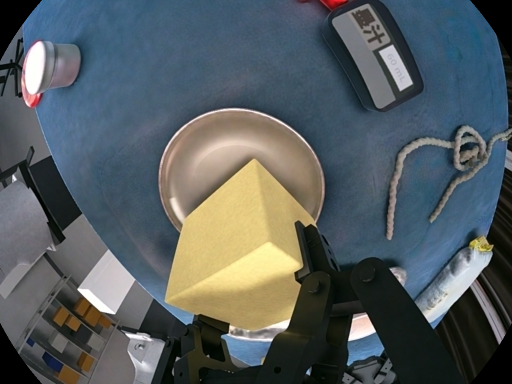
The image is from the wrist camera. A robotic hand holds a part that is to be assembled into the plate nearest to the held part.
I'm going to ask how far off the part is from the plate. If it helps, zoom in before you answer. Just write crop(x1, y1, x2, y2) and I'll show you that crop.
crop(80, 104, 360, 384)
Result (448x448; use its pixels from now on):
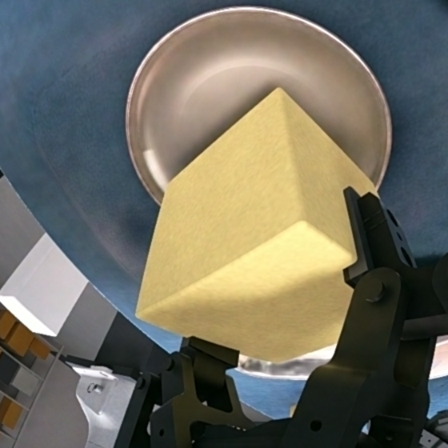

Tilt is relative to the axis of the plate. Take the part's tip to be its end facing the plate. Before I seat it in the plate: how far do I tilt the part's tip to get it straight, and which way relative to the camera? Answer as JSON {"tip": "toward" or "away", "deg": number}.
{"tip": "away", "deg": 4}

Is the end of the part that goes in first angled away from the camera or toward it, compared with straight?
toward

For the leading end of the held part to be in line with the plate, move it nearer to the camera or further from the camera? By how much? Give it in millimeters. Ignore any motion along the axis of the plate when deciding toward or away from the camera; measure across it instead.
5.8 mm nearer

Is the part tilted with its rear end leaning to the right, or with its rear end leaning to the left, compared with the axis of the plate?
Right

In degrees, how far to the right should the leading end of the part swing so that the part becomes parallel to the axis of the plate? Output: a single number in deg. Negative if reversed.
11

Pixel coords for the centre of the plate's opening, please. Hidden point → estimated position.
(249, 154)

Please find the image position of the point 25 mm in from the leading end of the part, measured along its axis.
(276, 225)

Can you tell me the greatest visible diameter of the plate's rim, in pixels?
261

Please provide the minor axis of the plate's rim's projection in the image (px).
233

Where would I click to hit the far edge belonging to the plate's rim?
(228, 245)

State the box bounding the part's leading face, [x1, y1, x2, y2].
[166, 85, 373, 249]

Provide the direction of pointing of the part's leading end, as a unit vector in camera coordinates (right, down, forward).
[-0.08, -0.55, 0.83]

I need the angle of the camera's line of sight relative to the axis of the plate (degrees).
32

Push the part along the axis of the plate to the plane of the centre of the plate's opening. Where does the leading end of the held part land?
(274, 171)

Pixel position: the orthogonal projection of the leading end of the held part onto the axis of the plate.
(245, 166)

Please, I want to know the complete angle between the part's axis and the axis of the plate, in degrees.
11
